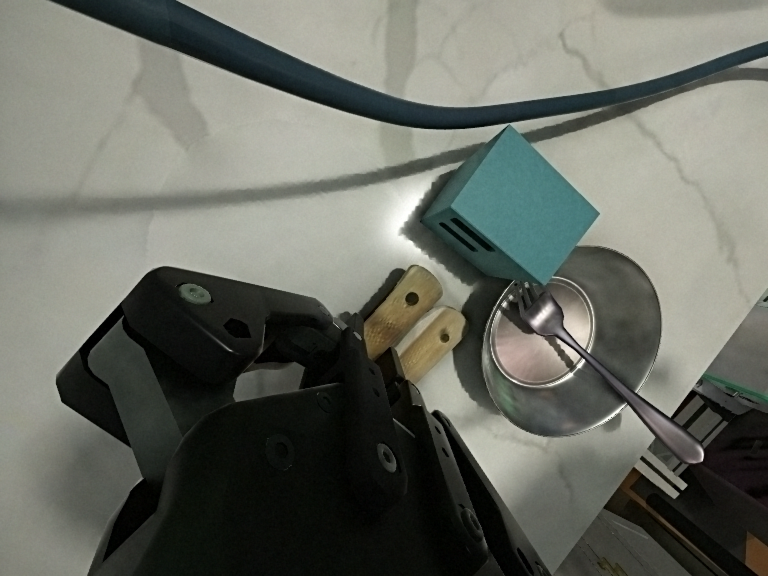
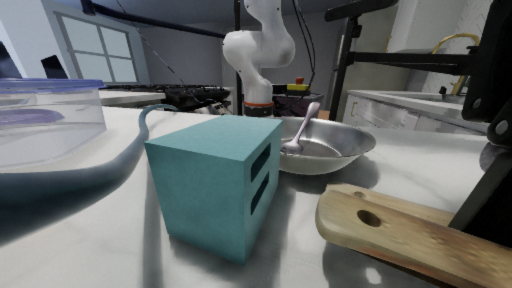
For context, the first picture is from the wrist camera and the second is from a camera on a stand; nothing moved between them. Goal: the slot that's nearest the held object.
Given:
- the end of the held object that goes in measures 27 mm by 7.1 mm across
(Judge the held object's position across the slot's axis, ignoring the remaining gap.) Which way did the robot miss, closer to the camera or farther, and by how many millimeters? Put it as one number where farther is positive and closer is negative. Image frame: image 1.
+2.7 mm
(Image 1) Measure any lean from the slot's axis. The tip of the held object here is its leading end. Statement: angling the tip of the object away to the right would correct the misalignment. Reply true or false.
false
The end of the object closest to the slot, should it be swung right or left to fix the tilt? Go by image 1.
It should be swung left.
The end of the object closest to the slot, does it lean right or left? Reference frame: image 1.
It leans right.
